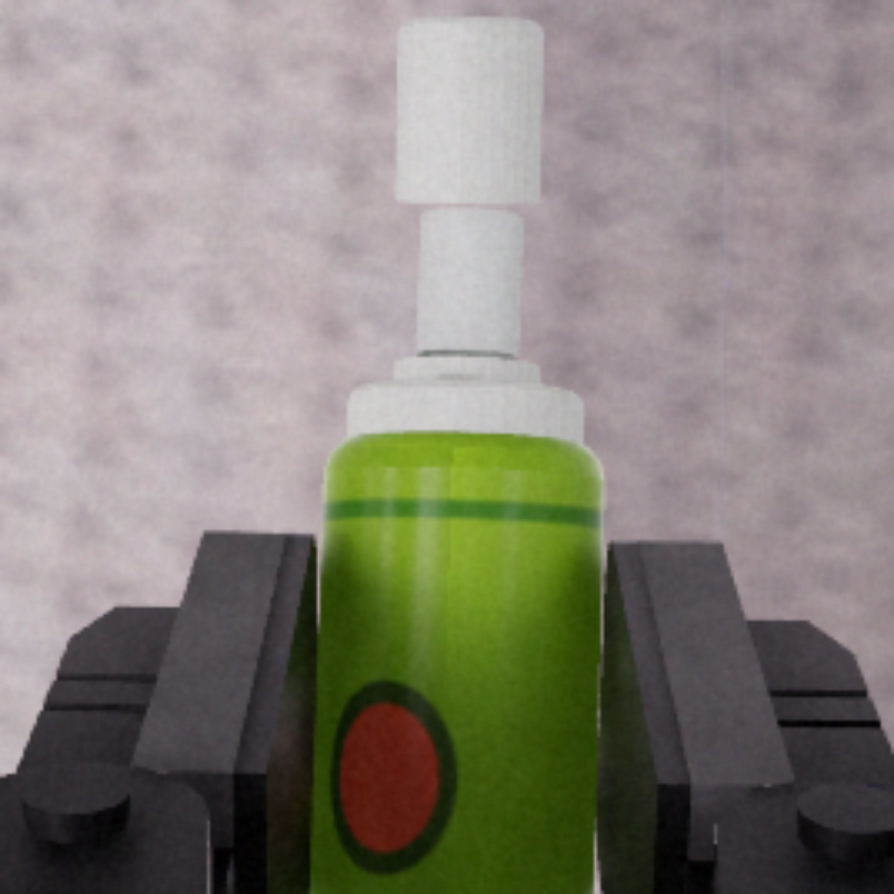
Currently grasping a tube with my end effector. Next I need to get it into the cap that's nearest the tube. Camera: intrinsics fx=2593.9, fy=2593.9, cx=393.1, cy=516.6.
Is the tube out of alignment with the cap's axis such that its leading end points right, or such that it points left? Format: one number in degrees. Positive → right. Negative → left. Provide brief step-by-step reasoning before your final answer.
Leading end at (472, 216)
30 mm back along its center line: (457, 694)
If it were straight, that would be at (463, 684)
The difference has a component of 5.7 px left
At about 15.77 px/mm, that's 5.7 / 15.77 = 0.4 mm
Its tail end leans asin(0.4 / 30) = 1° that way, so its leading end points right
Final answer: 1

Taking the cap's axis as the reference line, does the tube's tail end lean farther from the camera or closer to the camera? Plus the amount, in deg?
closer, 11°
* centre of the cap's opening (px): (467, 201)
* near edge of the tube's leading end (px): (472, 207)
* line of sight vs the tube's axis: 80°
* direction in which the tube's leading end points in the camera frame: [0.03, -1.00, 0.06]

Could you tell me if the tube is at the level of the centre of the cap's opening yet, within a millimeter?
yes
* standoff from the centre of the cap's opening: 0.9 mm
